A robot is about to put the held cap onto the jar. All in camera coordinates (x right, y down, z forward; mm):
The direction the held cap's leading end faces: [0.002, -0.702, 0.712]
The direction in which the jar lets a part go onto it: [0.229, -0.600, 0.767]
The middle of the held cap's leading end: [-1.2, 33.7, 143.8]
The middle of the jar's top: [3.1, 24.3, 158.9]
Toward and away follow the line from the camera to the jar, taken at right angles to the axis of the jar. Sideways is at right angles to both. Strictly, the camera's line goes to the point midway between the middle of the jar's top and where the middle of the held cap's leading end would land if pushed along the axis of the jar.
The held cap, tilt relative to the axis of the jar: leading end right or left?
left
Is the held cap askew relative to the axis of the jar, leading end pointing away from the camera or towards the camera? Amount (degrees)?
towards, 4°
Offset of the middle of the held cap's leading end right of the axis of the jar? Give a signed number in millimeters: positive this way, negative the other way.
-1
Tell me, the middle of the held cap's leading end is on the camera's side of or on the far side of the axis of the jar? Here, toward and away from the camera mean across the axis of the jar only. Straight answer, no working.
camera's side
